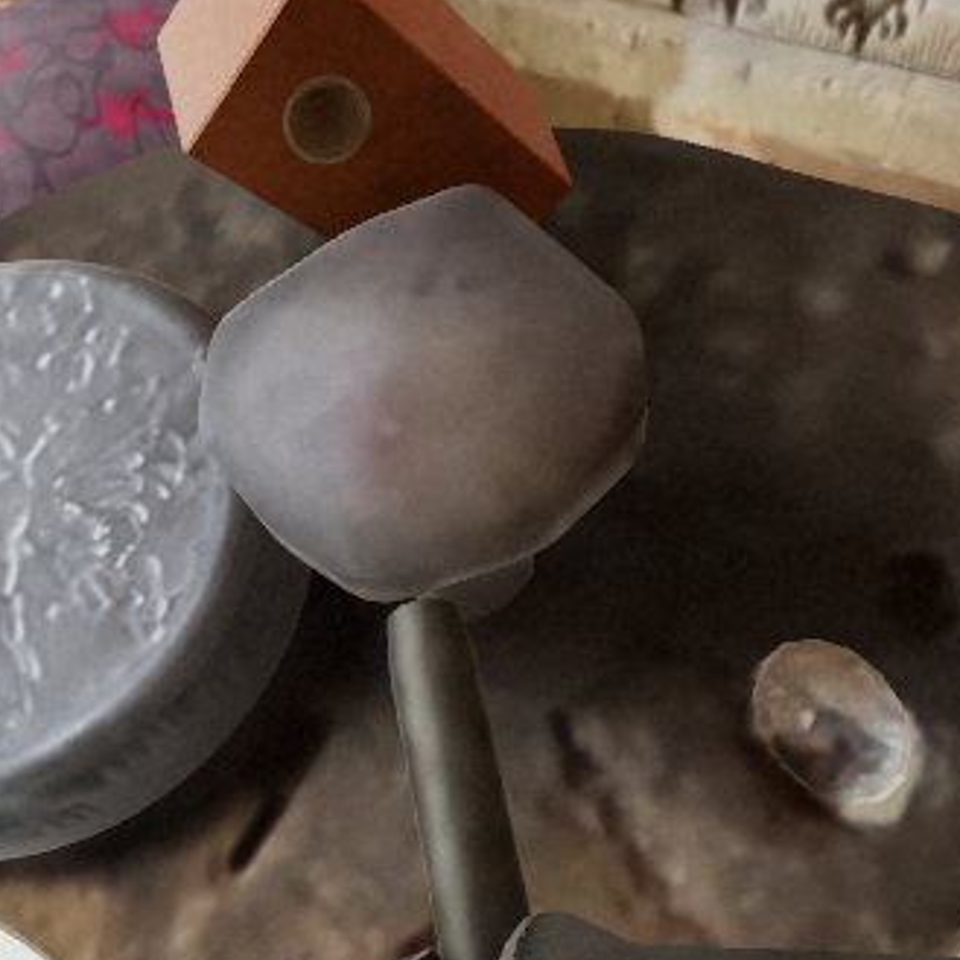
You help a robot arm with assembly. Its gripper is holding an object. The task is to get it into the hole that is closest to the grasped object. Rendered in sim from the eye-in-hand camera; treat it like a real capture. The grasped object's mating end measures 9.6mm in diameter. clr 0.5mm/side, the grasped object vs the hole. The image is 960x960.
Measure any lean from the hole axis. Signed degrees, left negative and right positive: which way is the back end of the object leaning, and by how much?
-4°
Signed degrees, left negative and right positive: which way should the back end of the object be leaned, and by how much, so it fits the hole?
+4°
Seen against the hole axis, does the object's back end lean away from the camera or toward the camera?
Toward
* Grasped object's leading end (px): (423, 618)
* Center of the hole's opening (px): (327, 121)
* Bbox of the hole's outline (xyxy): [289, 82, 365, 158]
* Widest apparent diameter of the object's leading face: 77 px
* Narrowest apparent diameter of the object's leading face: 38 px
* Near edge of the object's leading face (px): (416, 599)
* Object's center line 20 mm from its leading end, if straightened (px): (469, 780)
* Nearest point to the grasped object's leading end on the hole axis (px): (475, 603)
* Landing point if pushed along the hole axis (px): (284, 134)
